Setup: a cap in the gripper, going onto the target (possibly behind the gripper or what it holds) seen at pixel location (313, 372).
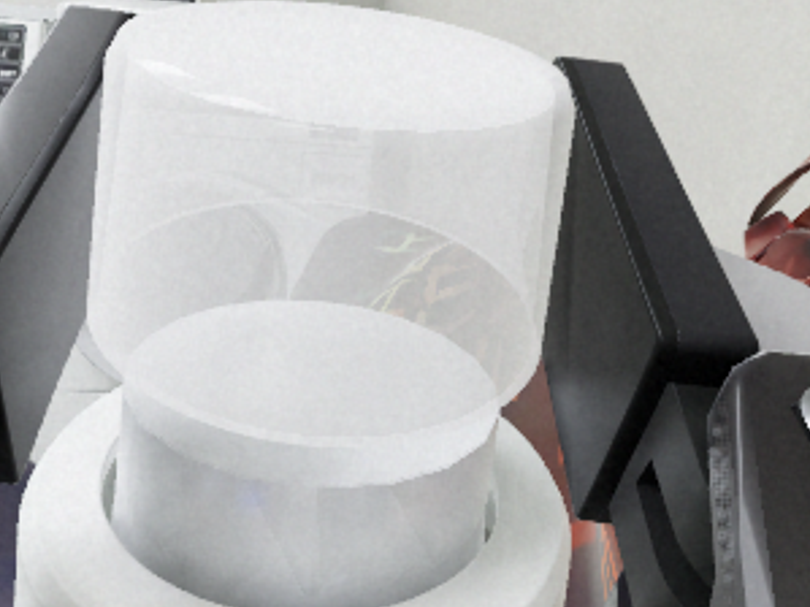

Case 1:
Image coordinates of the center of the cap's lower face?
(320, 292)
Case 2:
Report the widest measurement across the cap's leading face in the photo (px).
456 px
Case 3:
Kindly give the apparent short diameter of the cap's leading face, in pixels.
243 px
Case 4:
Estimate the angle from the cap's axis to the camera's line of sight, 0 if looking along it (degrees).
60 degrees
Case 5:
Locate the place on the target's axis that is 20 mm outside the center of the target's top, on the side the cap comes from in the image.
(331, 194)
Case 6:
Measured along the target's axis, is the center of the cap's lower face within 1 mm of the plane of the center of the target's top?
No
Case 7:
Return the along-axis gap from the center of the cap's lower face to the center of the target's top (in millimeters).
10 mm
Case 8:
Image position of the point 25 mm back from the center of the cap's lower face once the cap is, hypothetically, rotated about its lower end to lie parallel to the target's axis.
(344, 52)
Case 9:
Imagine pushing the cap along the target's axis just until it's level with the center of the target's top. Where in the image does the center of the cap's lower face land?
(311, 386)
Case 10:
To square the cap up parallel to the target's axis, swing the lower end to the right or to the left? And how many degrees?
Right, 1 degree
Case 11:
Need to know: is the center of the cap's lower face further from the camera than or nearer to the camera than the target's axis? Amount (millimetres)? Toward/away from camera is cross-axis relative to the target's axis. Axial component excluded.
Nearer, 3 mm
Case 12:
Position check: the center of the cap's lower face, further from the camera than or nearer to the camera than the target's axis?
Nearer
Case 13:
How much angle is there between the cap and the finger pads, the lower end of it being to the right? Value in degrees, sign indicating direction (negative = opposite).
0
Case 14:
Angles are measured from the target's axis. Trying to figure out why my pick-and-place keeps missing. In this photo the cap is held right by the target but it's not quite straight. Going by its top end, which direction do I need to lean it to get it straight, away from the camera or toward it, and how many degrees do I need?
Away from the camera, 8°
